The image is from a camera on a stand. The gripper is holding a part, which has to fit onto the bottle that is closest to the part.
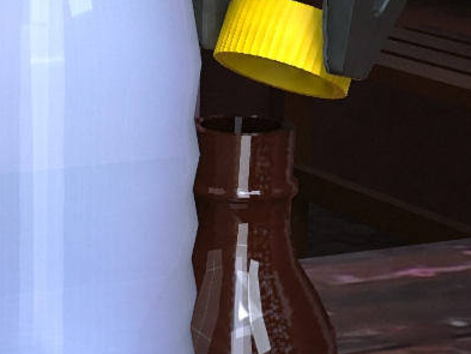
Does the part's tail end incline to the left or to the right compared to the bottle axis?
Right

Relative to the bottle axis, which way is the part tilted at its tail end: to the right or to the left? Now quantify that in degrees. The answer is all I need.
15° right

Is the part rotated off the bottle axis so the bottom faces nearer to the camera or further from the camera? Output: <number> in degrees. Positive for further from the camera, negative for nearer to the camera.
-21

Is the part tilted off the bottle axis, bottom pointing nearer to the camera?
Yes

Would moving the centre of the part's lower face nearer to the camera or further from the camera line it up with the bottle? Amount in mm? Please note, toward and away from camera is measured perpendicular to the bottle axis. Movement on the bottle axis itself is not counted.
9.7 mm further

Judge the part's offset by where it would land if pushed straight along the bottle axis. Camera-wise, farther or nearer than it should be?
Nearer

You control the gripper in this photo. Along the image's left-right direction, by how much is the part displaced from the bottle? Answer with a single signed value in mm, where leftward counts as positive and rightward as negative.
-8.5 mm

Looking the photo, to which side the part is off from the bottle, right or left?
Right

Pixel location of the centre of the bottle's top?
(240, 124)

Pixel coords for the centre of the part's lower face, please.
(279, 75)

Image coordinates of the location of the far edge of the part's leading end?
(272, 86)

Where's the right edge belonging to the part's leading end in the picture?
(346, 95)

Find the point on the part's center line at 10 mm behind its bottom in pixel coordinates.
(292, 33)

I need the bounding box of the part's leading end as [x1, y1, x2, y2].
[213, 51, 346, 99]

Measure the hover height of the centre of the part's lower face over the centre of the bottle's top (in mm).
13.5

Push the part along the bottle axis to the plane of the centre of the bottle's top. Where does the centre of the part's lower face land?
(277, 134)

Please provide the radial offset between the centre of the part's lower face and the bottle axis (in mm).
12.9
